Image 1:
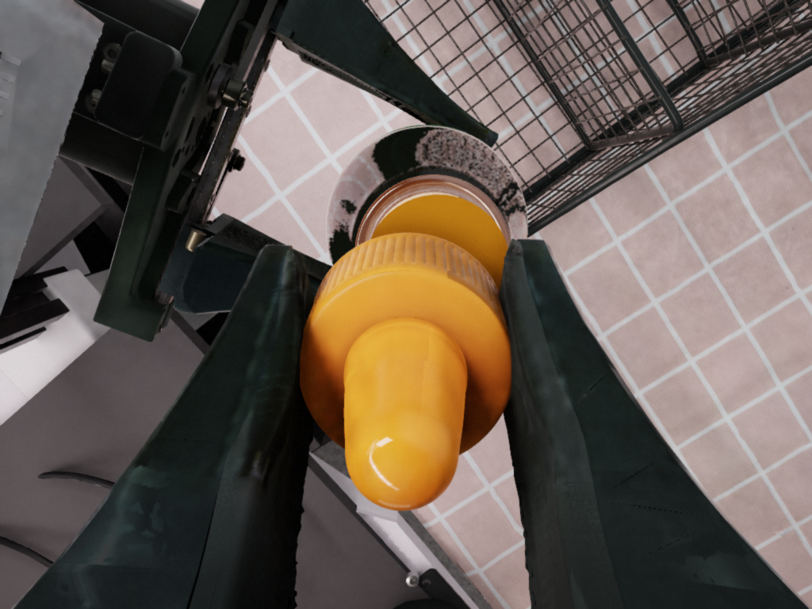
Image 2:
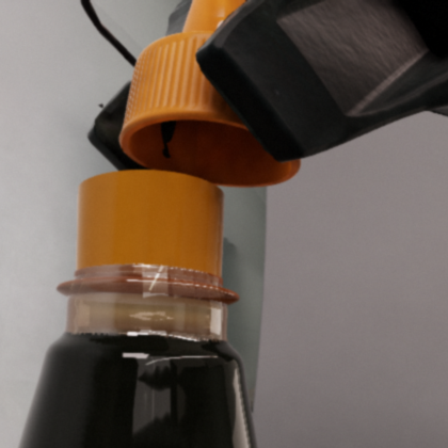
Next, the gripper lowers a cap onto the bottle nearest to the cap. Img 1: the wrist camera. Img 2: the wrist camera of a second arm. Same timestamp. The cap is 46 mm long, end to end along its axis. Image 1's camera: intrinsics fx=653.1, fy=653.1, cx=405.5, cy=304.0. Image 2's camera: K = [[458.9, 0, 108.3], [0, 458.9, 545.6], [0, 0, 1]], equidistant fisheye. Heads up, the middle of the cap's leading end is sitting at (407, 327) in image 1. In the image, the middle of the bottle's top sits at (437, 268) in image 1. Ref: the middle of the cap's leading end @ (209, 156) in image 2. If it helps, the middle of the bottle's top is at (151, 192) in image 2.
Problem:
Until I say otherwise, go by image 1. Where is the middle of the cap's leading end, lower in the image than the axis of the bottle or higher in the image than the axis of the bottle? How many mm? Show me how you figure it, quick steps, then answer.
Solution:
Leading end at (407, 327), bottle at (437, 268)
Gap along the axis ≈ 8.2 mm
Pushed straight on, it lands at (408, 316)
Its miss has a component of 48.2 px down in the image
Scale that way ≈ 5.62 px/mm
Offset = 48.2 / 5.62 = 8.6 mm
So: 8.6 mm lower
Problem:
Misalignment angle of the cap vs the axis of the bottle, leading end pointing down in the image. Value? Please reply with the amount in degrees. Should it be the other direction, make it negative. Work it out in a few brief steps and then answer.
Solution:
Leading end at (407, 327)
30 mm back along its center line: (402, 408)
If it were straight, that would be at (406, 385)
The difference has a component of 22.9 px down in the image
At about 7.96 px/mm, that's 22.9 / 7.96 = 2.9 mm
Its back end leans asin(2.9 / 30) = 6° that way, so its leading end points up in the image
So: -6
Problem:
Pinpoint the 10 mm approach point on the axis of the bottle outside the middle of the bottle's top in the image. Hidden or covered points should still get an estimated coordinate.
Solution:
(440, 277)
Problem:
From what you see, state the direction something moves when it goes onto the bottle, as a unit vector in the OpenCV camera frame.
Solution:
[0.01, -0.20, 0.98]
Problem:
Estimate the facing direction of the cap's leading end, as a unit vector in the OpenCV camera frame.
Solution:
[0.02, -0.29, 0.96]
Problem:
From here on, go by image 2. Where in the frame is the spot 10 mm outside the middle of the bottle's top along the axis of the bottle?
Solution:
(152, 144)
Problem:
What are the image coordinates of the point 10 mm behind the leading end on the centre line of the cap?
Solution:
(214, 112)
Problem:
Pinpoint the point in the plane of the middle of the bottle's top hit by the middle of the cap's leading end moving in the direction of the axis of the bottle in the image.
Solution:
(208, 196)
